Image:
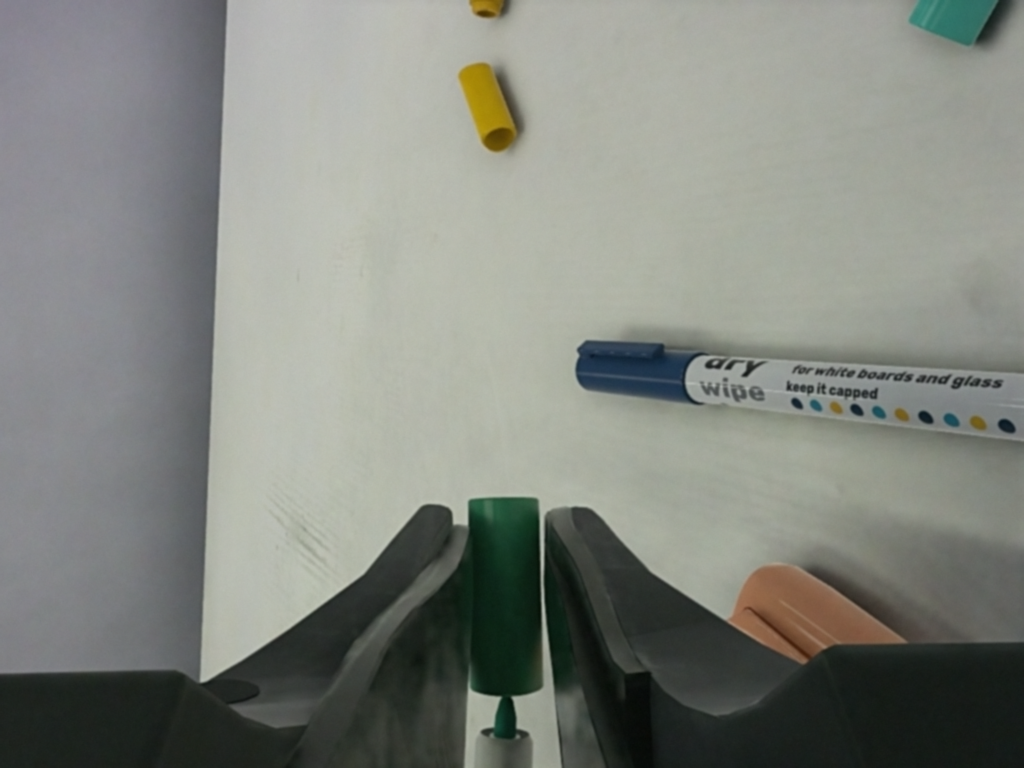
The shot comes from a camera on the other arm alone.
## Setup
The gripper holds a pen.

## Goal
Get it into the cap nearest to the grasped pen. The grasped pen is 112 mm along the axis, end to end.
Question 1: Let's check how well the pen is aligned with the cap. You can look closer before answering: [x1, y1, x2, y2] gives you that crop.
[460, 658, 570, 768]
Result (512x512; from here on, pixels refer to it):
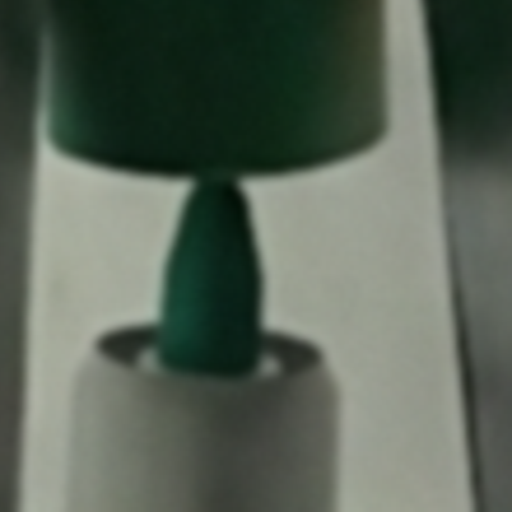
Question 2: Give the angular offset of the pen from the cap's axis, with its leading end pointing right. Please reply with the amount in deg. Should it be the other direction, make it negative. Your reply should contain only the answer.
4.0
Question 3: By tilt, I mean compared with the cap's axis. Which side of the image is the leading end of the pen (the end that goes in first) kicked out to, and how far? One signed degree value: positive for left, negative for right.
-4.0°
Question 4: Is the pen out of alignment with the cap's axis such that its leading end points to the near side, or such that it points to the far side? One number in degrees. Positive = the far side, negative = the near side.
-1.2
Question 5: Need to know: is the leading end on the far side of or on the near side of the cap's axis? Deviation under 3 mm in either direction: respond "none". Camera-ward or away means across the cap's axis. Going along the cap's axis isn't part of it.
none
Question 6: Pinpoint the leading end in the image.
(218, 167)
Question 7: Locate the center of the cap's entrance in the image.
(218, 148)
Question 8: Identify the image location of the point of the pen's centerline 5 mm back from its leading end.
(211, 317)
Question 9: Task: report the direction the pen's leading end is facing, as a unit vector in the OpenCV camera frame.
[0.05, -0.99, 0.14]
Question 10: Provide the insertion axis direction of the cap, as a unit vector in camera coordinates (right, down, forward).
[-0.02, -0.99, 0.16]
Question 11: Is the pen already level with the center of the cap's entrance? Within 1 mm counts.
Yes
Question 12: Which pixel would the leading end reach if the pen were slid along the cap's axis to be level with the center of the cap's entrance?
(218, 147)
